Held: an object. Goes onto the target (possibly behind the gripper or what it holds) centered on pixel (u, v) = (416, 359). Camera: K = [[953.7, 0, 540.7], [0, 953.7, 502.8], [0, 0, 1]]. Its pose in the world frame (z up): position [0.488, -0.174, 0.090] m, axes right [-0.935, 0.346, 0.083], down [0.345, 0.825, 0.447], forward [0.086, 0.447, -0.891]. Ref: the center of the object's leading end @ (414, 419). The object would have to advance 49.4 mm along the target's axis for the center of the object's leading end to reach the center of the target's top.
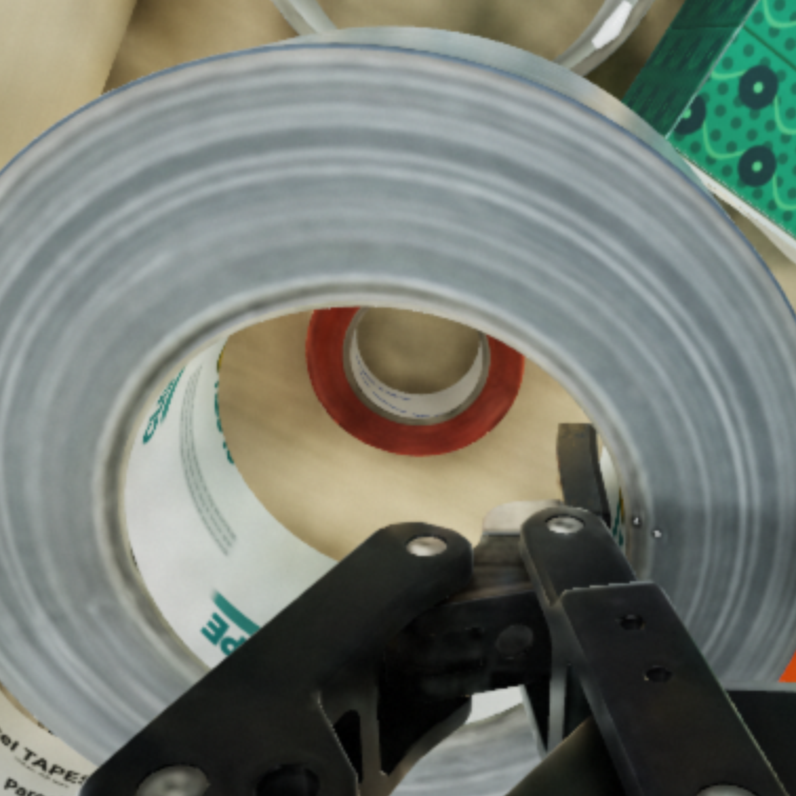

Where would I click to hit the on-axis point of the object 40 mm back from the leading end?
(384, 520)
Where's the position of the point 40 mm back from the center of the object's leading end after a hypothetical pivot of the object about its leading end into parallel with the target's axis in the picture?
(405, 511)
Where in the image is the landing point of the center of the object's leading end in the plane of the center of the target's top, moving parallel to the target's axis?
(421, 344)
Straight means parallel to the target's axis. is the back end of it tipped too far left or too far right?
left
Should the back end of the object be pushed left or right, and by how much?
Right, 4°
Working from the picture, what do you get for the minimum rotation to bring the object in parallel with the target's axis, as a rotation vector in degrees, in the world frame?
[0, -5, 0]
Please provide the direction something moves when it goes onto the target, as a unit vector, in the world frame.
[0.00, 0.00, -1.00]
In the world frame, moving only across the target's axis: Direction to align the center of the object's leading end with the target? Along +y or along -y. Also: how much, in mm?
+y, 3.0 mm
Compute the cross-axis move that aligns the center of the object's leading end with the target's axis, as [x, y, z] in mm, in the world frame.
[2.5, 3.0, 0.0]
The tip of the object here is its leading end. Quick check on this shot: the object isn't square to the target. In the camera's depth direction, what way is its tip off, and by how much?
Toward the camera, 3°
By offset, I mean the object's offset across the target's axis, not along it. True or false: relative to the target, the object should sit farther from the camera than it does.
True
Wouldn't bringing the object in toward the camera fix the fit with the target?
No
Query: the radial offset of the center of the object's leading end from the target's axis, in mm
3.9 mm
